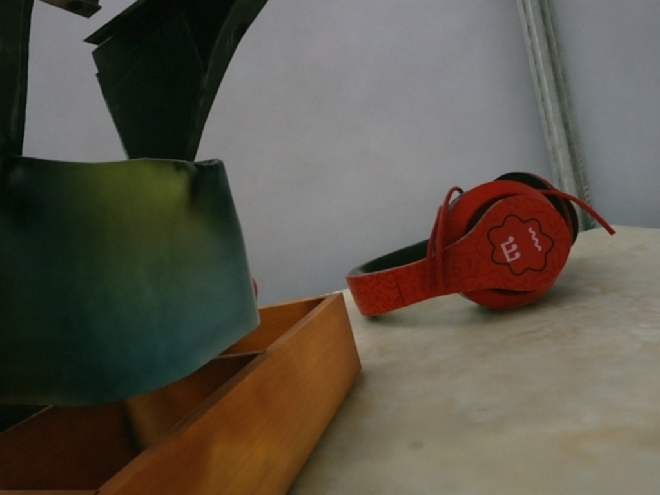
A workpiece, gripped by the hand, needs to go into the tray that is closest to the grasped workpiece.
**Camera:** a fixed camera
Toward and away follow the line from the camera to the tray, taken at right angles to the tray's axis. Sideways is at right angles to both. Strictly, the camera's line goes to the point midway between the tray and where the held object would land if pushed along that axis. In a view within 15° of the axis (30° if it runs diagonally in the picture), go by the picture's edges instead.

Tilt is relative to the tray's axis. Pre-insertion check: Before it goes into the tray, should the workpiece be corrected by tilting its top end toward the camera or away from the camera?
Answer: Its top end should be tilted 3.2° away from the camera.

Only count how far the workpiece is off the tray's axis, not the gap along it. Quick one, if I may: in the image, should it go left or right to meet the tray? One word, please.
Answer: left

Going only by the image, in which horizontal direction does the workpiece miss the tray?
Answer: Rightward

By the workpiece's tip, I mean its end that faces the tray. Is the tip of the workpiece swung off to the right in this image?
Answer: No.
